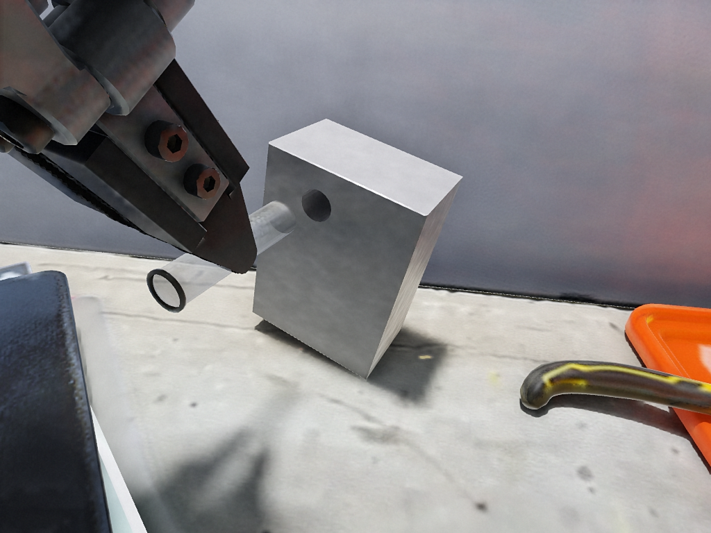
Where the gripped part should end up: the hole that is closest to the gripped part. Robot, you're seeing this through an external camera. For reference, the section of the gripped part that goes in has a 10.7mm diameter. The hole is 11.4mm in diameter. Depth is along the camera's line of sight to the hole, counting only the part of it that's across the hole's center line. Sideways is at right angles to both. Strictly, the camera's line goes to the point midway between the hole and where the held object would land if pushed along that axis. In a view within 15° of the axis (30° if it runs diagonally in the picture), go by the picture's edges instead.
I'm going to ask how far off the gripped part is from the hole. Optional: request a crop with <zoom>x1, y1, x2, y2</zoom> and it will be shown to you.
<zoom>150, 110, 370, 330</zoom>
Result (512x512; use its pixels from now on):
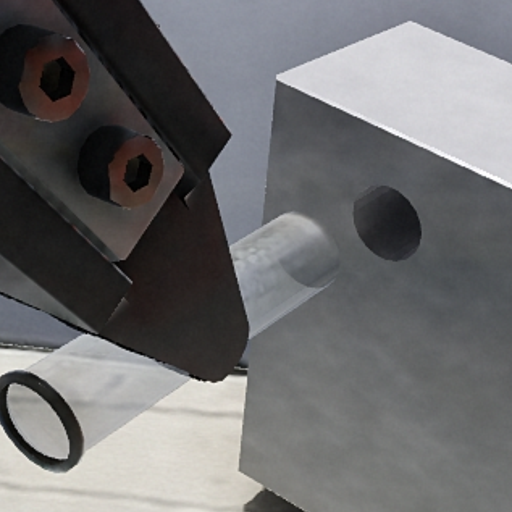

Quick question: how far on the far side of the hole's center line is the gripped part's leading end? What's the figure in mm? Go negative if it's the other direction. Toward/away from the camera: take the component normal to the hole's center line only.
+0.5

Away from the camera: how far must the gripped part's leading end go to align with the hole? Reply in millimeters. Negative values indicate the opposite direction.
-0.5

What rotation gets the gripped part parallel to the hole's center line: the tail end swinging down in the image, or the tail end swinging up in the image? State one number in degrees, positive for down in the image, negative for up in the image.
0

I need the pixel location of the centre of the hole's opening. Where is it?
[386, 223]

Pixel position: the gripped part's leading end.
[305, 250]

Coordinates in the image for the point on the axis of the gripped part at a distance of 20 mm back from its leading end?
[201, 317]

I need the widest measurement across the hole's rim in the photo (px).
82

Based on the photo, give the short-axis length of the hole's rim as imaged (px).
61

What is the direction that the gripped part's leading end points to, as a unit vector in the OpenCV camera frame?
[0.47, -0.47, 0.75]

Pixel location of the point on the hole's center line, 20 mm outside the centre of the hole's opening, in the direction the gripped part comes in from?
[301, 280]

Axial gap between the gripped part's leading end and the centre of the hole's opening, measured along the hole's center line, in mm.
15.9 mm

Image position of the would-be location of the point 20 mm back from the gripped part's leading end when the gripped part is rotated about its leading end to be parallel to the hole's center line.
[201, 316]

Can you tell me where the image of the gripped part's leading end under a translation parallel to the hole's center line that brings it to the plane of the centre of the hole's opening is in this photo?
[372, 207]

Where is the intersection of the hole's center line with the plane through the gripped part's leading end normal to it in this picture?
[320, 267]

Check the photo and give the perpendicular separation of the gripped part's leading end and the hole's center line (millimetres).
3.0

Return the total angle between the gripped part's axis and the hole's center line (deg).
0
